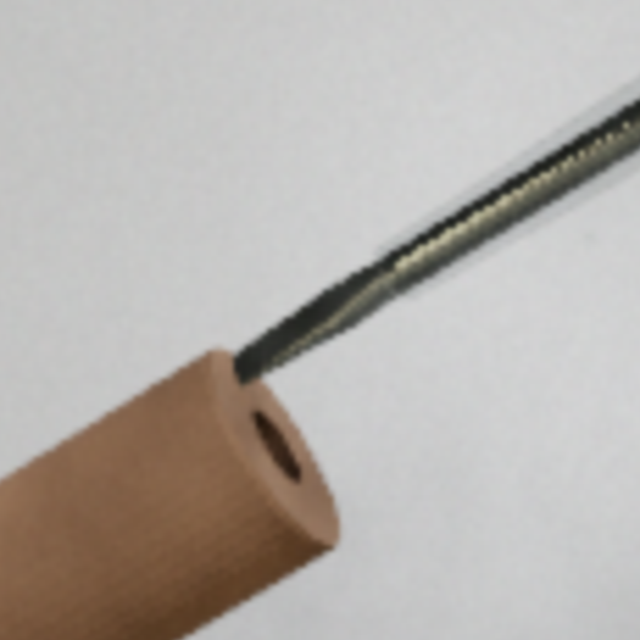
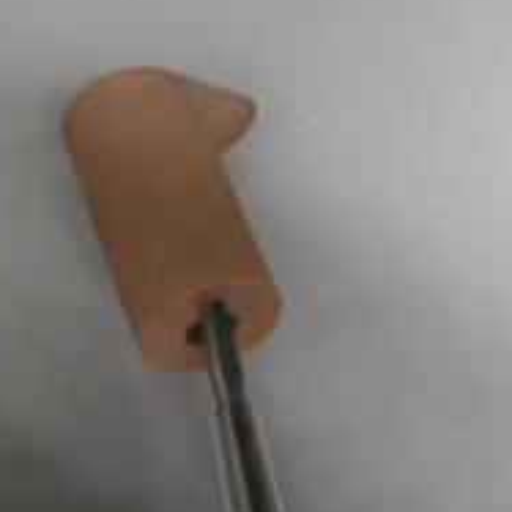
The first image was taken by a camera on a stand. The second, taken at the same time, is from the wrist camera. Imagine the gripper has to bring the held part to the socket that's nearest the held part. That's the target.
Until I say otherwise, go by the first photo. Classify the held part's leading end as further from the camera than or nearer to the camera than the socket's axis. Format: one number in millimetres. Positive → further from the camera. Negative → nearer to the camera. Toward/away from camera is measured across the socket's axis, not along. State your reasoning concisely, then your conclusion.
The first photo: leading end at (236, 371), socket at (277, 446)
The second photo: leading end at (210, 303), socket at (211, 329)
Let g be the gap along the axis, d the offset away from the first photo's camera, and s the offset downward in the first photo
s ≈ -6.0 mm
In the first photo it looks 0.3 mm out along the axis: 0.97 g + 0.25 d = 0.3
In the second photo it looks 0.9 mm across the axis (right is positive): 0.7 d - 0.71 s = 0.9
Solving: g = 1.5 mm, d = -4.8 mm
So: -4.8

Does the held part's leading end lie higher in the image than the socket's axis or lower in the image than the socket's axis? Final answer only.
higher

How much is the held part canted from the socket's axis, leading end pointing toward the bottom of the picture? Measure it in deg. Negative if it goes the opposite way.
0

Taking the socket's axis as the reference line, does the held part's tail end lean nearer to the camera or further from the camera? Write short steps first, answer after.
If it were straight, the held part would be seen about 76° from end-on
It's seen about 65° from end-on
Its tail end leans 76 - 65 = 11° nearer to the camera, so its leading end points further from the camera
So: nearer
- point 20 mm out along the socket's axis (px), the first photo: (514, 301)
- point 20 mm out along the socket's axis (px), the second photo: (273, 485)
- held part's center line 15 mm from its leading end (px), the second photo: (236, 421)
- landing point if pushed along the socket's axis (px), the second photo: (206, 292)
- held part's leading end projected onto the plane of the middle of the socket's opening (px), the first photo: (217, 383)
